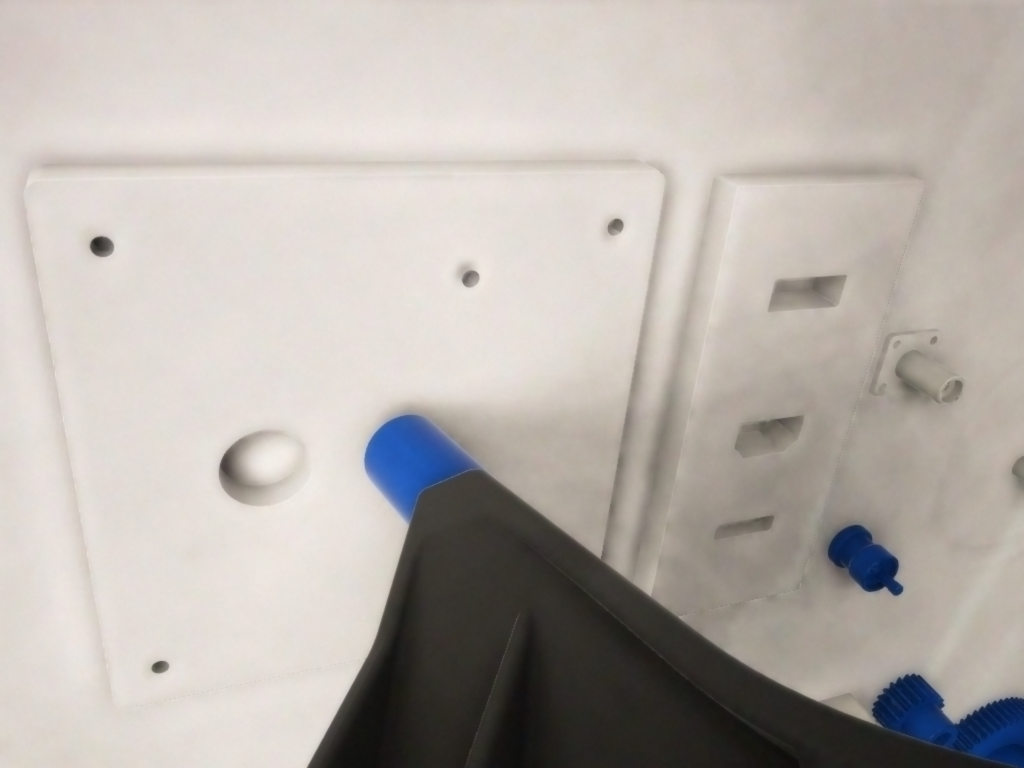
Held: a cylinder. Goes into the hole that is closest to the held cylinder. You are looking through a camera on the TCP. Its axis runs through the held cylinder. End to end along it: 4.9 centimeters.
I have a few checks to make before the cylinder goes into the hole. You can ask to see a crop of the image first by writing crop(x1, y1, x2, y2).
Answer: crop(70, 200, 560, 690)
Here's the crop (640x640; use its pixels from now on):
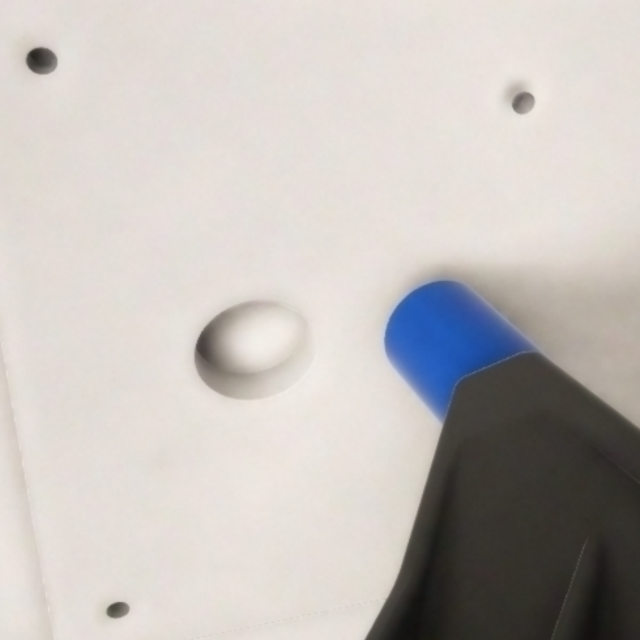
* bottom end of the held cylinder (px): (435, 330)
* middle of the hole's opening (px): (256, 351)
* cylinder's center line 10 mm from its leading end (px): (464, 360)
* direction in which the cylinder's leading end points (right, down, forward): [-0.49, -0.33, 0.81]
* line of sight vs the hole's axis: 34 deg
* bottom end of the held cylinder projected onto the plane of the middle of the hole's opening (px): (419, 296)
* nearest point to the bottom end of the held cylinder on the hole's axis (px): (266, 389)

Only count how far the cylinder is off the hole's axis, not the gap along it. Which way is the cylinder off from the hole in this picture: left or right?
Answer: right

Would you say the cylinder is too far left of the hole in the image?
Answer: No

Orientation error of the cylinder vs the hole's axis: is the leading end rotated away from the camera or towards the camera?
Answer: away

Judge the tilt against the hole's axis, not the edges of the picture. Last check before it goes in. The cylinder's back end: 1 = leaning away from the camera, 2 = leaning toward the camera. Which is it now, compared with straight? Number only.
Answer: 2

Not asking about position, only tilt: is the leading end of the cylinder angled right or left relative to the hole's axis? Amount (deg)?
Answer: 9 deg left
